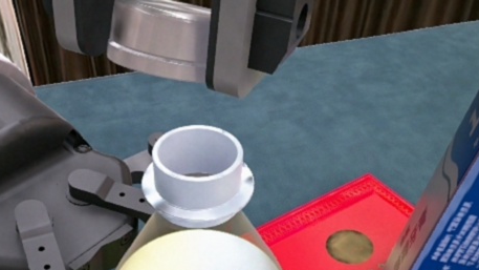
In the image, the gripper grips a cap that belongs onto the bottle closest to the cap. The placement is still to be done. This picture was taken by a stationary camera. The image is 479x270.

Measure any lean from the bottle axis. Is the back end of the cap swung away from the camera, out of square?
Yes
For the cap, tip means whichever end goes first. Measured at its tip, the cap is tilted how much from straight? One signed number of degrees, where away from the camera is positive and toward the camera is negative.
-19°
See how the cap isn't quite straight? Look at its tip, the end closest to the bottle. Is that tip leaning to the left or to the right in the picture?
Left
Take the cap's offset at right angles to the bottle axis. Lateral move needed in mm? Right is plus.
5.8 mm
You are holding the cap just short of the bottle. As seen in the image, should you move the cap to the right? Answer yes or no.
Yes
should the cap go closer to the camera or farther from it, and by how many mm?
farther from the camera, 11.3 mm
